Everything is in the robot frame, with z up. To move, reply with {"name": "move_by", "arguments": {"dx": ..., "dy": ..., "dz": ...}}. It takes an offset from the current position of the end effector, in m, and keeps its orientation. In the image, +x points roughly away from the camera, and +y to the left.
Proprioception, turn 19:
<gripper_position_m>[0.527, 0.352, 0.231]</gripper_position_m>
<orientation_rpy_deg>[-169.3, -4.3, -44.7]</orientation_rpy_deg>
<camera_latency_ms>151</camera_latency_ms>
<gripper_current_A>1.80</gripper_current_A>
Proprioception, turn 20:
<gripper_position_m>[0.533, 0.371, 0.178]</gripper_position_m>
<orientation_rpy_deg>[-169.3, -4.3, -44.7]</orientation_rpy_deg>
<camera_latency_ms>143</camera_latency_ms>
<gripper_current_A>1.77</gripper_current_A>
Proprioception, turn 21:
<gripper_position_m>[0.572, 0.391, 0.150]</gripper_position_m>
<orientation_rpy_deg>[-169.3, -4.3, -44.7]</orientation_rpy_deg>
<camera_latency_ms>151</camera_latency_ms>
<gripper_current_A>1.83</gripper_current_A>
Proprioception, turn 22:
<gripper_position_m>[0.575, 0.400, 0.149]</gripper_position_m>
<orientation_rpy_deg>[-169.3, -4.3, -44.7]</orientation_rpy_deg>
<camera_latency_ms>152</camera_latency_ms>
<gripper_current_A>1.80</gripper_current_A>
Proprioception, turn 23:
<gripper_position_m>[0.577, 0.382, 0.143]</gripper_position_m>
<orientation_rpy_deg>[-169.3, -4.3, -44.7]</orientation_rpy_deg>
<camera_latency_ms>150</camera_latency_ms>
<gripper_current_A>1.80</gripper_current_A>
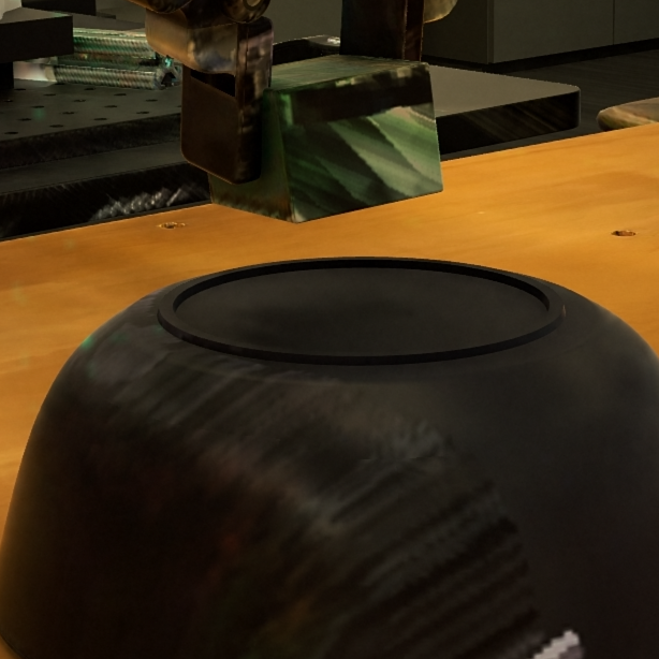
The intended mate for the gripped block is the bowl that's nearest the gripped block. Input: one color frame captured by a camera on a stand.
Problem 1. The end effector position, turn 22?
[0.575, 0.400, 0.149]
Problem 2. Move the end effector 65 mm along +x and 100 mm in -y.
{"name": "move_by", "arguments": {"dx": 0.065, "dy": -0.100, "dz": 0.000}}
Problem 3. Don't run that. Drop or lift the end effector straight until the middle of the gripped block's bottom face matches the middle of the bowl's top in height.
{"name": "move_by", "arguments": {"dx": 0.000, "dy": 0.000, "dz": -0.025}}
